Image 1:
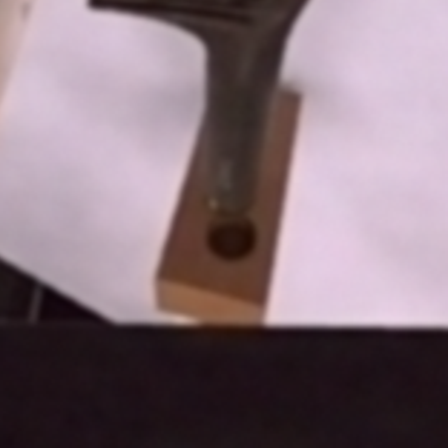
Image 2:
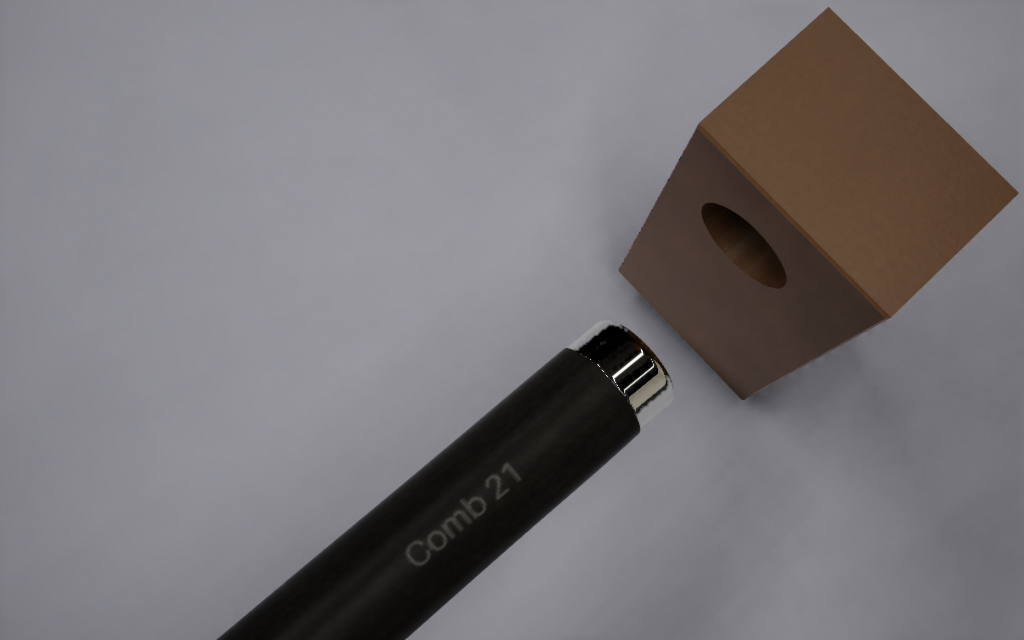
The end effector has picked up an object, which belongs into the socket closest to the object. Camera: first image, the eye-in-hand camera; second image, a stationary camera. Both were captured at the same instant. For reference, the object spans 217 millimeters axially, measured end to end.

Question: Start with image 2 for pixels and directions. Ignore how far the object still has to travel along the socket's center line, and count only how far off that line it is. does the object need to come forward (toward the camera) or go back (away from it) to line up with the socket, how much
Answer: forward, 2.6 mm
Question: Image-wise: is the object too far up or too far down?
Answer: Too far down
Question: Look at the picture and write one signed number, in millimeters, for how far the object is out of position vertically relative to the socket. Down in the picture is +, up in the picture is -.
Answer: +2.0 mm
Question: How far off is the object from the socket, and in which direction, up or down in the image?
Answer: 2.0 mm down
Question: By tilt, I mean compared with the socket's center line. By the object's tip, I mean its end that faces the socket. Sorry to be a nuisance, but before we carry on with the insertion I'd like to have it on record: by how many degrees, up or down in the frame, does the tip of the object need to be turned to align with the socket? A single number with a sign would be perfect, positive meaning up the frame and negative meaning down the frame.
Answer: +2.2°
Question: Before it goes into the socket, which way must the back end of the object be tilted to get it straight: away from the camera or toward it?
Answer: The back end must be tilted 7.0° away from the camera.
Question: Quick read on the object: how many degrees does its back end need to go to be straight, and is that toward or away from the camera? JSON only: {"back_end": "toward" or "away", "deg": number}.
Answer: {"back_end": "away", "deg": 7.0}
